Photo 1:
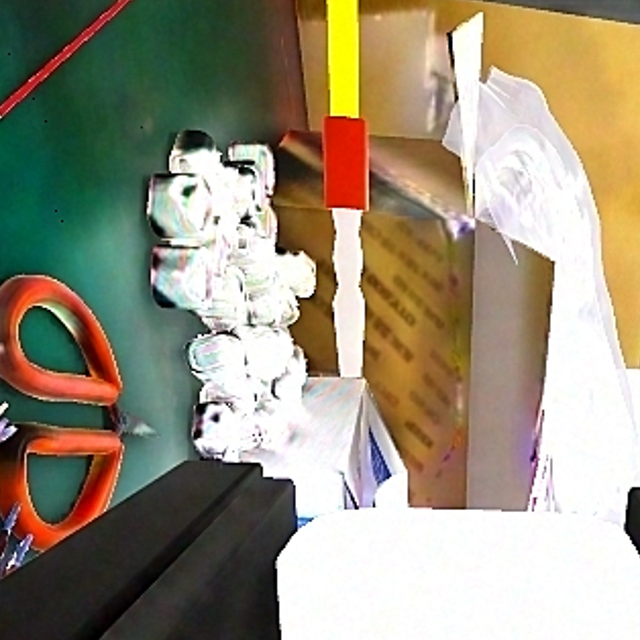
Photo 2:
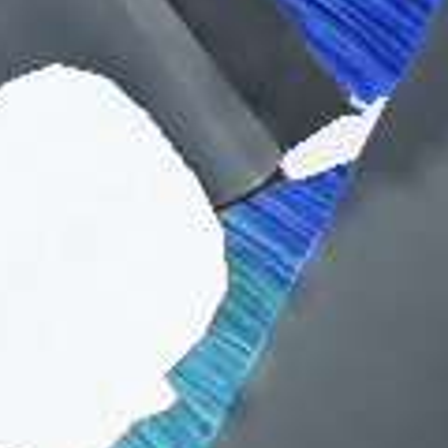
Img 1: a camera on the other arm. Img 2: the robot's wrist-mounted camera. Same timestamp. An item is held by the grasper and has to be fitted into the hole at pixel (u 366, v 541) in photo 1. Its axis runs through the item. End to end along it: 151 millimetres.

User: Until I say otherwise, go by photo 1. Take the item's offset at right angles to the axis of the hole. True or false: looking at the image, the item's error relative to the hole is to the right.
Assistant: False

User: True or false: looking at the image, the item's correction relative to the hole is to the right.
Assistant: True

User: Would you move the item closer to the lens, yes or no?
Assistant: Yes

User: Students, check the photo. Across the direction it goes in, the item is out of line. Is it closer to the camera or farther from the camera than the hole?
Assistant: Farther
